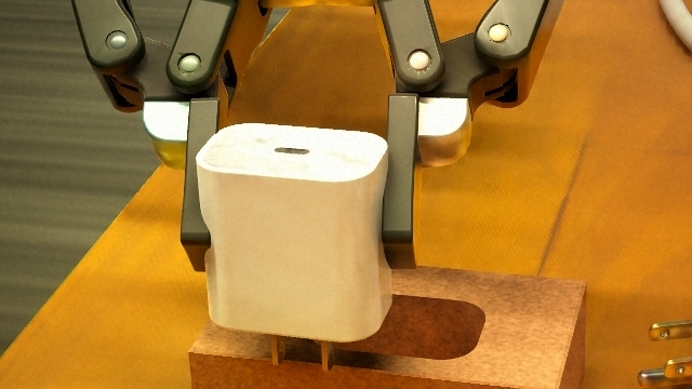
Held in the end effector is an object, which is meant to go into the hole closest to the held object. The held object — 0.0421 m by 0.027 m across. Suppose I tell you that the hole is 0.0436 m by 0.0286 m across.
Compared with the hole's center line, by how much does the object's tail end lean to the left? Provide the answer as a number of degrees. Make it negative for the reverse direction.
-1

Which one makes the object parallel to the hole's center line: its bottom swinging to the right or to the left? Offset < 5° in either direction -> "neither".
neither

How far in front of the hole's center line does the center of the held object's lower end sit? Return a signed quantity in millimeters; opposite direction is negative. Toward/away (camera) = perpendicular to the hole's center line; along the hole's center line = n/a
21.7

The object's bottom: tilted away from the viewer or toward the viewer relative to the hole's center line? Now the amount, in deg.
2° toward

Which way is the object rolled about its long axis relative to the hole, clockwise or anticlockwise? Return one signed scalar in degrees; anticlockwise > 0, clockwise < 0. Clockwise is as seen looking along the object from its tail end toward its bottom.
-1

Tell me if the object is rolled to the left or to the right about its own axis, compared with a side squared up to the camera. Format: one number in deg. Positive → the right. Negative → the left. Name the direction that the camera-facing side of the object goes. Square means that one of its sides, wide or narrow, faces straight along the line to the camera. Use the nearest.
-19

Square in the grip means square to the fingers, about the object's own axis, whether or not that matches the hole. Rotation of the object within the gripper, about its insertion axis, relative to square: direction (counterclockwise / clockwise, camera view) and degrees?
clockwise, 10°

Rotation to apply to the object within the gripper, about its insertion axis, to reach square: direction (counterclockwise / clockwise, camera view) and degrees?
counterclockwise, 10°

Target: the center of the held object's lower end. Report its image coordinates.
(304, 364)

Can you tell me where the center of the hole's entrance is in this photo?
(397, 324)

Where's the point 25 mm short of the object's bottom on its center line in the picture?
(299, 275)

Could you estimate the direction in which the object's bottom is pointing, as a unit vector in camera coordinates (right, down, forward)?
[0.04, 0.90, 0.44]

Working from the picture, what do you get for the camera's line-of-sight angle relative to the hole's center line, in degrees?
58

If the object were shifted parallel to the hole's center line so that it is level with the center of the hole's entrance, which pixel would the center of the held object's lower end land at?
(304, 376)

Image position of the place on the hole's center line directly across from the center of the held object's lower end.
(397, 312)
